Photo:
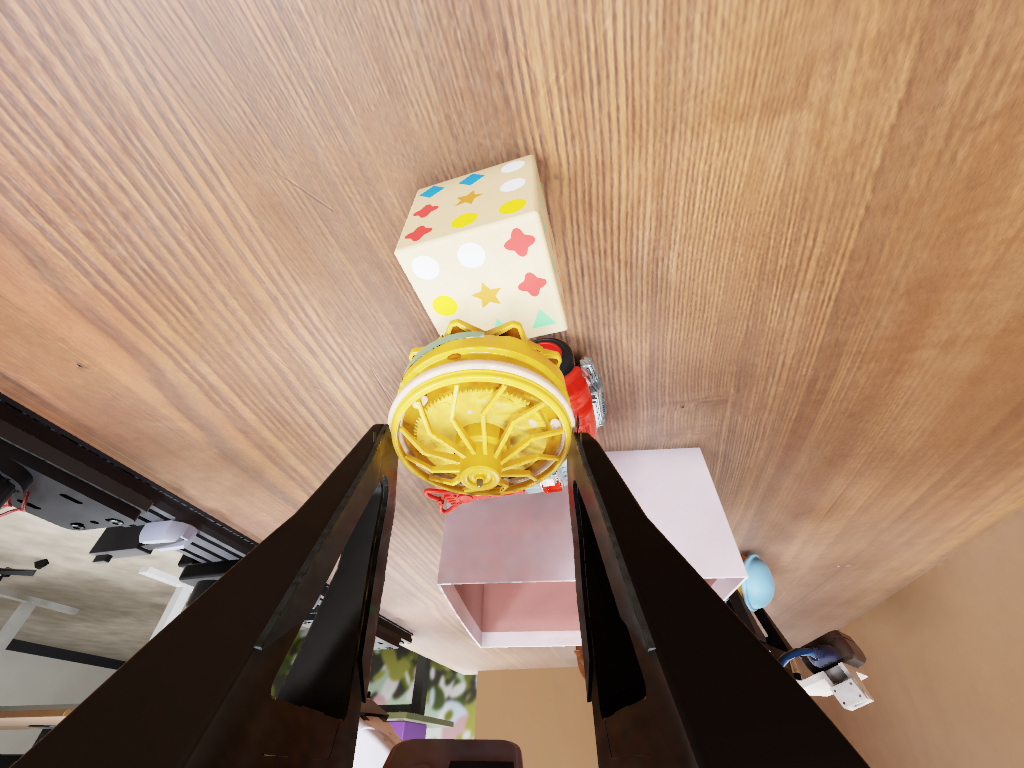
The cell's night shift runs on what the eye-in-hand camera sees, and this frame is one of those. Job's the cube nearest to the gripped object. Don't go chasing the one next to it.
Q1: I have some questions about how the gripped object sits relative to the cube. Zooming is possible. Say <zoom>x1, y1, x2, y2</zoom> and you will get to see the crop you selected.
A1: <zoom>230, 70, 760, 600</zoom>
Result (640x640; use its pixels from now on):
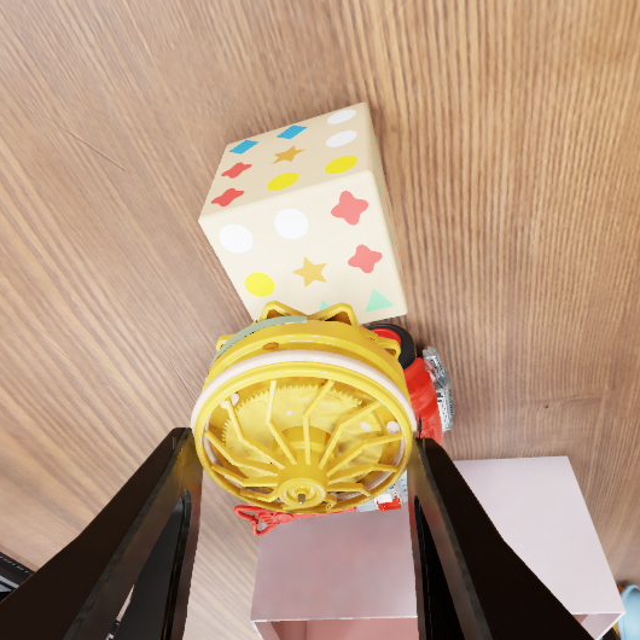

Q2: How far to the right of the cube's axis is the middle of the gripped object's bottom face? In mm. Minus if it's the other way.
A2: +1.2

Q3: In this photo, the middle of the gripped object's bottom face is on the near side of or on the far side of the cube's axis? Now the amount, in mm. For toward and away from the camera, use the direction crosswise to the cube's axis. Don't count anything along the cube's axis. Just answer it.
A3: 8.2 mm to the far side

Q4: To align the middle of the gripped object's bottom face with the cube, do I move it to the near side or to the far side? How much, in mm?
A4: 8.2 mm to the near side

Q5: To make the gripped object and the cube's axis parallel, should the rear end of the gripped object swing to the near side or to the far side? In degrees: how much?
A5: 6° to the far side

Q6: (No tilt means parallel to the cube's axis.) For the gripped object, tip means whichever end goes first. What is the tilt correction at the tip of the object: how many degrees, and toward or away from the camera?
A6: 6° toward the camera
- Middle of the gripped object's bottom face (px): [309, 379]
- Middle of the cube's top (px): [311, 272]
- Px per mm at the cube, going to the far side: 2.8
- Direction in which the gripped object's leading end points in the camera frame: [-0.01, -0.65, 0.76]
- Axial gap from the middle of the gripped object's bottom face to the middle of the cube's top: 35.4 mm
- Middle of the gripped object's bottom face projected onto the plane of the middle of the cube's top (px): [314, 294]
